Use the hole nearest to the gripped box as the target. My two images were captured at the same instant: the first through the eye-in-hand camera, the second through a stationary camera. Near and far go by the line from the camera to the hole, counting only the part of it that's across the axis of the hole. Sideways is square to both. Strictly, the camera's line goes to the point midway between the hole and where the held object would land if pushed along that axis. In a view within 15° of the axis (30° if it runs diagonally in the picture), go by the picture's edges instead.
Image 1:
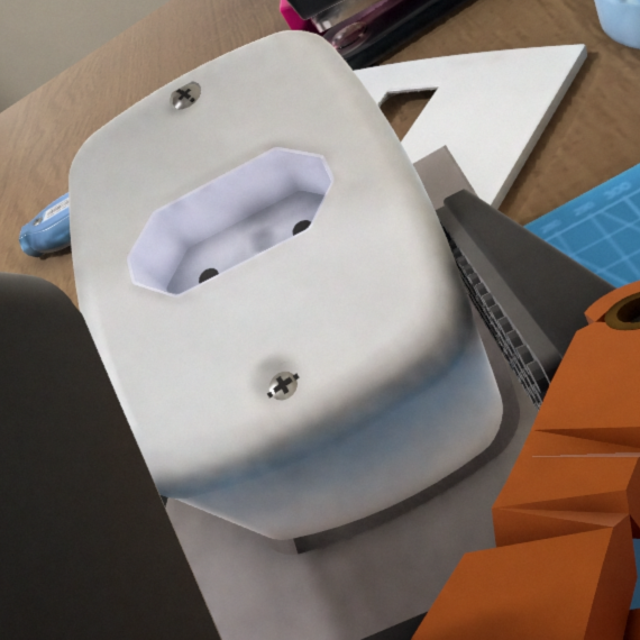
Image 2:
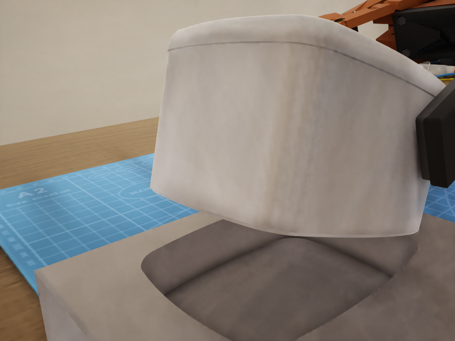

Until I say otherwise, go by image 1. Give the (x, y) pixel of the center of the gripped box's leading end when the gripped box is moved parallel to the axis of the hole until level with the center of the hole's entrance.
[352, 373]

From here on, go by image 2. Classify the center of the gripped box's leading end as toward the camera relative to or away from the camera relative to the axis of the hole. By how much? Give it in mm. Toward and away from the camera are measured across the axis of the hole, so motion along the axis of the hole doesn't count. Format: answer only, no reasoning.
Away, 1 mm

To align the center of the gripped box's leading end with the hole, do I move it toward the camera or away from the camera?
Toward

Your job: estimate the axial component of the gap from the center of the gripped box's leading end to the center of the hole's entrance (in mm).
14 mm

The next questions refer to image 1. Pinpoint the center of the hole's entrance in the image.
[353, 367]

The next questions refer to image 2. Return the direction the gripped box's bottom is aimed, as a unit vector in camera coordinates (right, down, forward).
[-0.18, 0.98, 0.06]

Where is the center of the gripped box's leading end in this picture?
[288, 211]

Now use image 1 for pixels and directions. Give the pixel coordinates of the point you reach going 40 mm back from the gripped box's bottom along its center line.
[245, 242]

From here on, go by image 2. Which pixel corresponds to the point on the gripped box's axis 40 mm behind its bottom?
[312, 82]

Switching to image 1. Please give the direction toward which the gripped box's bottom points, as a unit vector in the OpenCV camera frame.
[0.35, 0.46, 0.81]

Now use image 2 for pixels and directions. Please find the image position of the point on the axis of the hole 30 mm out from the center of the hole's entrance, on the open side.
[284, 161]

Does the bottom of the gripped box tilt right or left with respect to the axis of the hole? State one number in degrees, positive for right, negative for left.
-9

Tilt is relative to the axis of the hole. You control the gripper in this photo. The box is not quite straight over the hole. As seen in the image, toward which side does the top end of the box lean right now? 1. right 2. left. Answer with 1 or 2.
1

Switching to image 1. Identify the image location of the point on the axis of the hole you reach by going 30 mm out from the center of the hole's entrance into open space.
[285, 280]

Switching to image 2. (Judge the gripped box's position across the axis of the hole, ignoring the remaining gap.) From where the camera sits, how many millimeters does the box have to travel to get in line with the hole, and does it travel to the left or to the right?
1 mm, to the left

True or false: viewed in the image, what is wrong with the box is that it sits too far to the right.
True

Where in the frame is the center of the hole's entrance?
[282, 251]

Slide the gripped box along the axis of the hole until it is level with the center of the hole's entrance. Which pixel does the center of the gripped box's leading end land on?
[287, 250]

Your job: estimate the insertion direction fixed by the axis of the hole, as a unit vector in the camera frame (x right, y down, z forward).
[0.02, 0.94, 0.33]

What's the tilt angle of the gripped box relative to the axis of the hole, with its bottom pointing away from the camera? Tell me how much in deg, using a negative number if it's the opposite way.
-17

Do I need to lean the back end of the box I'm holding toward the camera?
Yes.

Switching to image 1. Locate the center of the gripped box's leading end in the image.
[323, 336]
